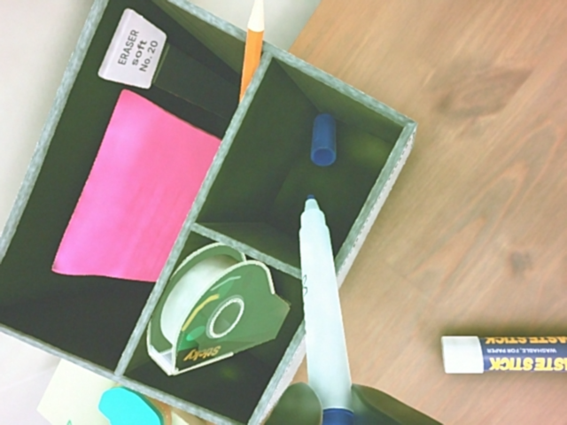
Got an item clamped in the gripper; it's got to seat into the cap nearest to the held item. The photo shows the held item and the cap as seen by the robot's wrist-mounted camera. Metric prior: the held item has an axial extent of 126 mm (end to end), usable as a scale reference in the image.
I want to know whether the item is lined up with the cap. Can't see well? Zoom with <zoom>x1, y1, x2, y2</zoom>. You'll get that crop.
<zoom>220, 110, 360, 250</zoom>
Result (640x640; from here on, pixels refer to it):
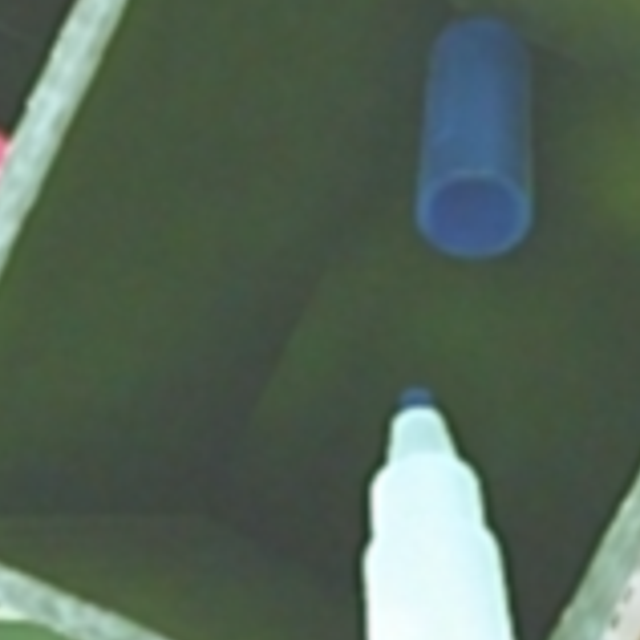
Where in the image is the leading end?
(415, 397)
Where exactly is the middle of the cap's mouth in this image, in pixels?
(473, 215)
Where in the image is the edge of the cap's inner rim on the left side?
(426, 213)
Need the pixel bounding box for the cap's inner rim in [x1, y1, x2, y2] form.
[427, 179, 520, 250]
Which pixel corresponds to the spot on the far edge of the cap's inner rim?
(471, 250)
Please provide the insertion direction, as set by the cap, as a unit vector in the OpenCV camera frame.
[0.09, -0.75, 0.65]
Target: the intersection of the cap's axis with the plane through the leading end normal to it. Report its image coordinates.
(465, 397)
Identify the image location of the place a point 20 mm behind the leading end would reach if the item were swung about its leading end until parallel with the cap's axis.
(406, 525)
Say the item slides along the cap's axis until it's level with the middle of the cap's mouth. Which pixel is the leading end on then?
(427, 216)
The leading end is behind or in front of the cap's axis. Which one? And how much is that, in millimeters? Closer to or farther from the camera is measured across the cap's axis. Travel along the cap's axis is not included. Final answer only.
behind, 0.5 mm
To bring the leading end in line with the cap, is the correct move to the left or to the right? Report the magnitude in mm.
right, 6.0 mm
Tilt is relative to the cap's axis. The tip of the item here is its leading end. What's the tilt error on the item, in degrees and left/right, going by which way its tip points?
6° left
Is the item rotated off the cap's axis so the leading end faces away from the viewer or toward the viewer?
away
